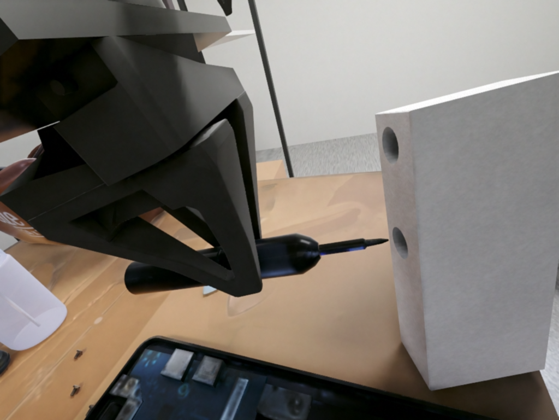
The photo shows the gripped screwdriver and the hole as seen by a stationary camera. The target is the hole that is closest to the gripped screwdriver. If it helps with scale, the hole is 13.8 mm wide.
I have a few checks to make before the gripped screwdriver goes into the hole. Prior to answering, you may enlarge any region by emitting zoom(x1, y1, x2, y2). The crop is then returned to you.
zoom(260, 120, 430, 290)
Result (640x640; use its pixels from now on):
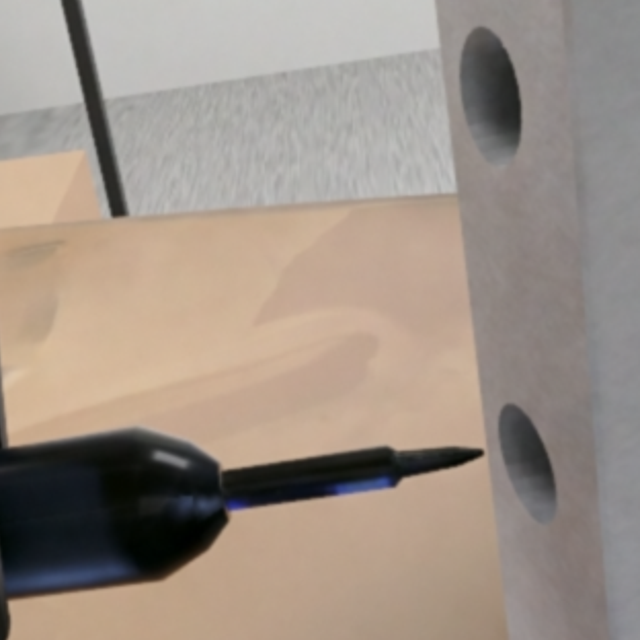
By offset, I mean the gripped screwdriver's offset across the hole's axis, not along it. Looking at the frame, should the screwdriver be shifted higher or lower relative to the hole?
Lower
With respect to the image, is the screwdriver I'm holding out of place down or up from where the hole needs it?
up
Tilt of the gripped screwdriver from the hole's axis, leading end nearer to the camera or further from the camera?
Nearer
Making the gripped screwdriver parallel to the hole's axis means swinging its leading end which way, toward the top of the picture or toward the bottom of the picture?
Up
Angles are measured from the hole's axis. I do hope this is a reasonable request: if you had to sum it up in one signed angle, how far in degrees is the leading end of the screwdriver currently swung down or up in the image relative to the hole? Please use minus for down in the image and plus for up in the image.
-5°
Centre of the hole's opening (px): (526, 463)
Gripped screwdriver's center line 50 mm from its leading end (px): (59, 515)
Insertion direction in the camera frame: [0.97, -0.23, -0.06]
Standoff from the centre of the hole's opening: 4 mm
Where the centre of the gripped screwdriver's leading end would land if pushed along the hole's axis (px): (522, 443)
